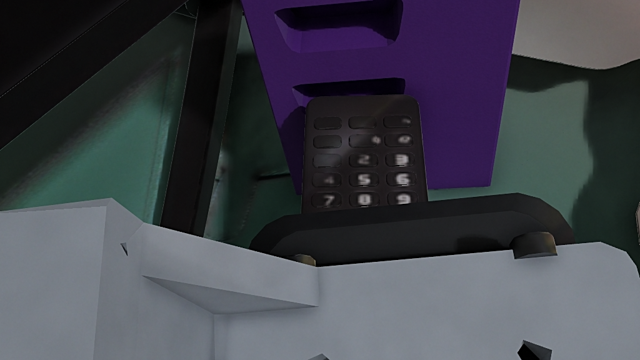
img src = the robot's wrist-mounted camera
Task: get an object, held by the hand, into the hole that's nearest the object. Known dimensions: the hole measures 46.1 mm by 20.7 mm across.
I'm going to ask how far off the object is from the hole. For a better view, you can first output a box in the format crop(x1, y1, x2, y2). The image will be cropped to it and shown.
crop(280, 0, 520, 240)
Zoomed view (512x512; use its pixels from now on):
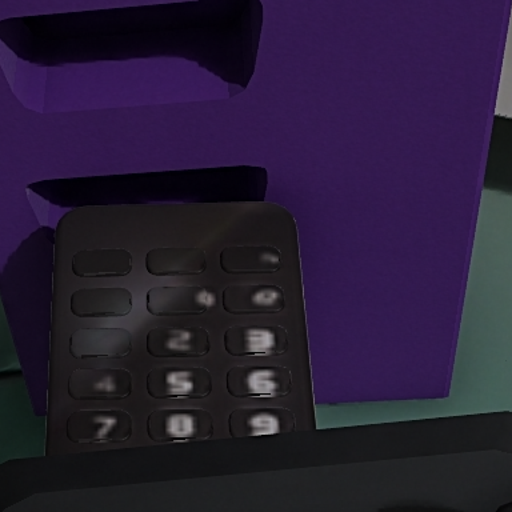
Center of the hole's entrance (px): [149, 212]
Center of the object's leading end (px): [174, 231]
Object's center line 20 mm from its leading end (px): [176, 313]
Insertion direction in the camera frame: [0.05, -0.79, 0.61]
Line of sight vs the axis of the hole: 44°
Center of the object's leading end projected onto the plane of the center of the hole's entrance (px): [174, 218]
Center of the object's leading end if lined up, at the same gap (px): [148, 224]
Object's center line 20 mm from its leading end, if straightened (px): [174, 308]
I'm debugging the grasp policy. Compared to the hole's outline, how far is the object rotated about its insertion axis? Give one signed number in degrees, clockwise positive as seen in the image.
5°
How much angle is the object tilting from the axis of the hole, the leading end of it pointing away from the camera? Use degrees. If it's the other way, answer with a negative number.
-4
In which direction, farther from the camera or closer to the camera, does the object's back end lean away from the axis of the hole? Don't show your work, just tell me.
Farther
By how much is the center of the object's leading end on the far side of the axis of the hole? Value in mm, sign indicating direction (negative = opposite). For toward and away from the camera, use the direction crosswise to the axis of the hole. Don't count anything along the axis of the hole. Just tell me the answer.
1.9
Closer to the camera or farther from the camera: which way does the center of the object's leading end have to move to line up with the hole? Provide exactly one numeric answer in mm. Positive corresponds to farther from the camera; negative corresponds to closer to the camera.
-1.9
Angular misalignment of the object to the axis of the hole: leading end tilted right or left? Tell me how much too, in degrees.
1° left
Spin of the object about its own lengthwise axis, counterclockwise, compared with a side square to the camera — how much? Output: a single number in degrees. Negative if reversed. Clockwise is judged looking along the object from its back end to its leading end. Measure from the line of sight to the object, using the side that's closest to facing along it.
-1
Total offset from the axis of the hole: 5.4 mm
